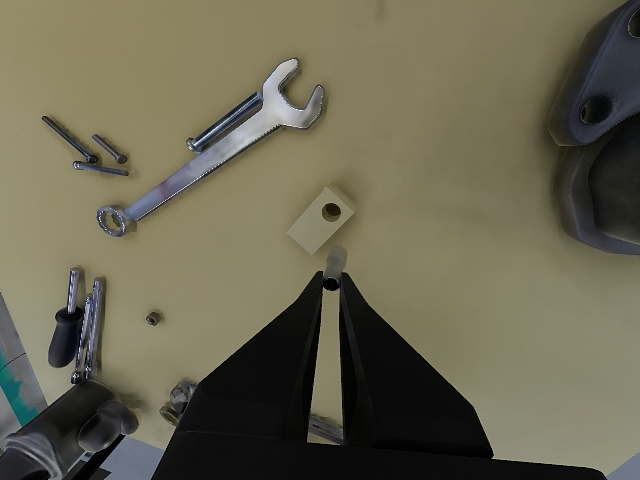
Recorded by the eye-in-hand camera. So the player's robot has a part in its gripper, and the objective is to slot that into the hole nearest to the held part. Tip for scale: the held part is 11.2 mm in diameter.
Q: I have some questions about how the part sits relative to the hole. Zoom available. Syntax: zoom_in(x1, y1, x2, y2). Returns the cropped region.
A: zoom_in(270, 180, 400, 310)
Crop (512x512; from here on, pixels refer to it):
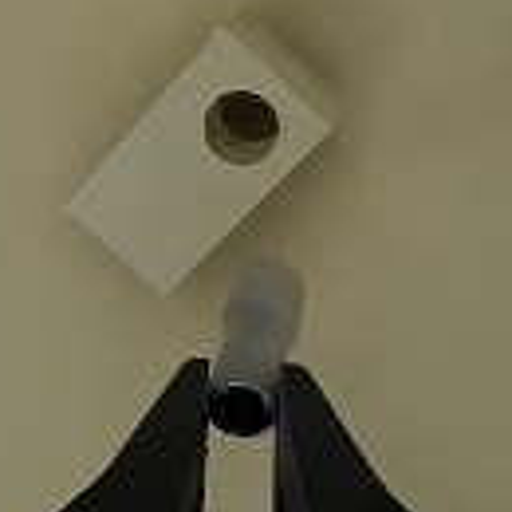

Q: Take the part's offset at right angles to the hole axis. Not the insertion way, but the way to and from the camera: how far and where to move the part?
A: 17 mm closer to the camera

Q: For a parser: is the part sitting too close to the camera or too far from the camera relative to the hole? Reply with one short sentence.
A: It is too far from the camera.

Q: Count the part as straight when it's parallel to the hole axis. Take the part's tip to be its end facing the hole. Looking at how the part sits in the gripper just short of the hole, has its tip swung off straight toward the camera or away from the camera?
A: Its tip has swung 14.0° toward the camera.

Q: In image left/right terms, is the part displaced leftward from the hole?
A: No

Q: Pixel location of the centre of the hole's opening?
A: (240, 128)

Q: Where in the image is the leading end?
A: (268, 288)

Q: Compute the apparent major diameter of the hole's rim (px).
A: 77 px

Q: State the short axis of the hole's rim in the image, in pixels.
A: 74 px

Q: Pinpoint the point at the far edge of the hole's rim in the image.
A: (228, 162)

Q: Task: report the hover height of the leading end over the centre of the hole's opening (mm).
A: 15 mm

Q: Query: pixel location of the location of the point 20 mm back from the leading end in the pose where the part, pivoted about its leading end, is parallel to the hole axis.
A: (250, 353)

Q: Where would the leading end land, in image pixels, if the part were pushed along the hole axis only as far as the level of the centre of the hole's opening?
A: (278, 252)
